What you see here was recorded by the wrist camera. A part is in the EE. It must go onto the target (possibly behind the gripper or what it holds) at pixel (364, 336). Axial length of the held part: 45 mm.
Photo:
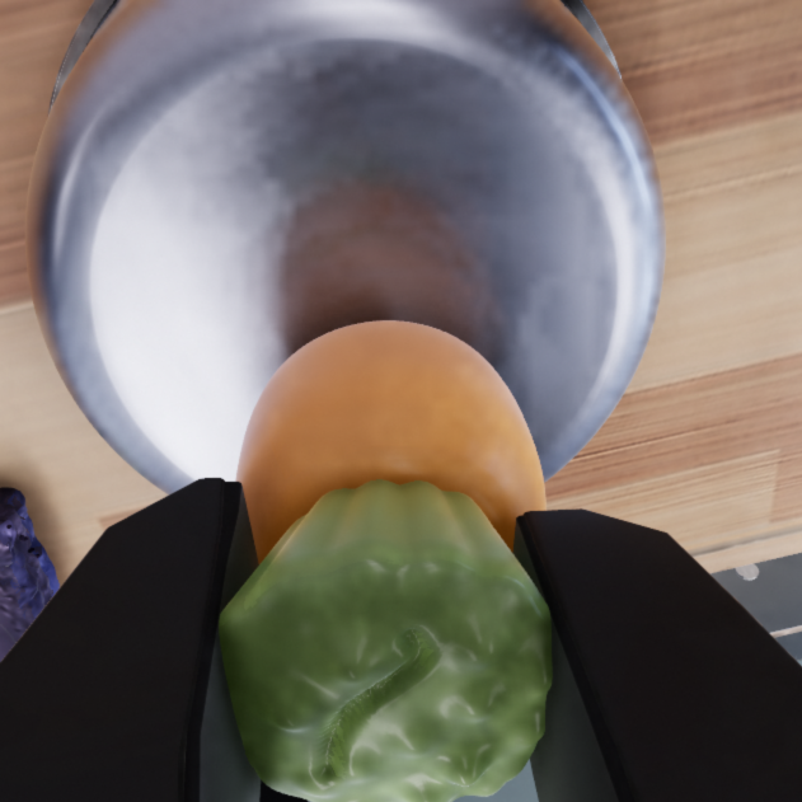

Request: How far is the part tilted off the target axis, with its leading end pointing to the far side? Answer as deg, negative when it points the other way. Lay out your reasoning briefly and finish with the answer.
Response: If it were straight, the part would be seen about 36° from end-on
It's seen about 32° from end-on
Its back end leans 36 - 32 = 4° to the near side, so its leading end points to the far side
Final answer: 4
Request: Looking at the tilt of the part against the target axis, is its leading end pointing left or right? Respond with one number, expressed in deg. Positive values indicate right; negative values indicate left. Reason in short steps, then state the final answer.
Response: Leading end at [387, 444]
30 mm back along its center line: [394, 604]
If it were straight, that would be at [410, 618]
The difference has a component of 14.8 px left
At about 10.11 px/mm, that's 14.8 / 10.11 = 1.5 mm
Its back end leans asin(1.5 / 30) = 3° that way, so its leading end points right
Final answer: 3
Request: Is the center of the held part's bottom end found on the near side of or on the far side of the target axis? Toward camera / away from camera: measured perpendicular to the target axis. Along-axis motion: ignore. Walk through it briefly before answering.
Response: Leading end at [387, 444], target at [364, 336]
Gap along the axis ≈ 13.4 mm
Pushed straight on, it lands at [381, 394]
Its miss has a component of 59.9 px to the far side
Scale that way ≈ 5.74 px/mm
Offset = 59.9 / 5.74 = 10.4 mm
Final answer: Far side
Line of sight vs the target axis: 26 degrees
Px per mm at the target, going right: 6.7
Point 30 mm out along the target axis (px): [377, 456]
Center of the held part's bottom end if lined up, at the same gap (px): [369, 381]
